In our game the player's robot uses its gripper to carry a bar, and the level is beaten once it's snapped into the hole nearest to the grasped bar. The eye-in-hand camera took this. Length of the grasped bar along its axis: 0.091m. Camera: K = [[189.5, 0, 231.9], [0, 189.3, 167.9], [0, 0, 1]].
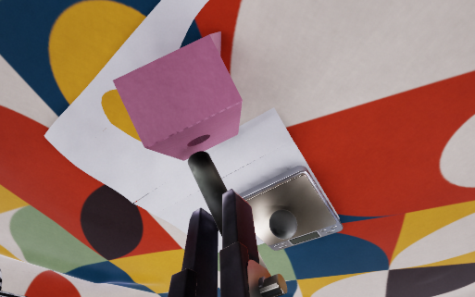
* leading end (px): (195, 153)
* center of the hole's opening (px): (198, 140)
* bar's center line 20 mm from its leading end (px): (208, 179)
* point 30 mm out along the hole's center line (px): (218, 181)
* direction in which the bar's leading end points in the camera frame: [-0.46, -0.86, 0.24]
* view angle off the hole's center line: 76 deg
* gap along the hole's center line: 6 mm
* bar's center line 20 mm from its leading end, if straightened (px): (208, 180)
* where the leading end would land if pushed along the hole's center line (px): (191, 145)
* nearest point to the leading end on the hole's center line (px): (203, 149)

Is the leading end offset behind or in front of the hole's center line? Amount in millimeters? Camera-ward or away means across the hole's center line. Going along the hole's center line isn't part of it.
Can't tell exactly from this view: probably between 5 mm in front and 7 mm behind. I'd look again from closer, or from another side.

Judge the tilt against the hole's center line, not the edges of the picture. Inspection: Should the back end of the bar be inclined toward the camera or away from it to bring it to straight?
The back end should be inclined 12° away from the camera.

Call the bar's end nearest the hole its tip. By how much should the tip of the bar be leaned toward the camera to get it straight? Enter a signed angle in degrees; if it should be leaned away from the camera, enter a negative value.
12°
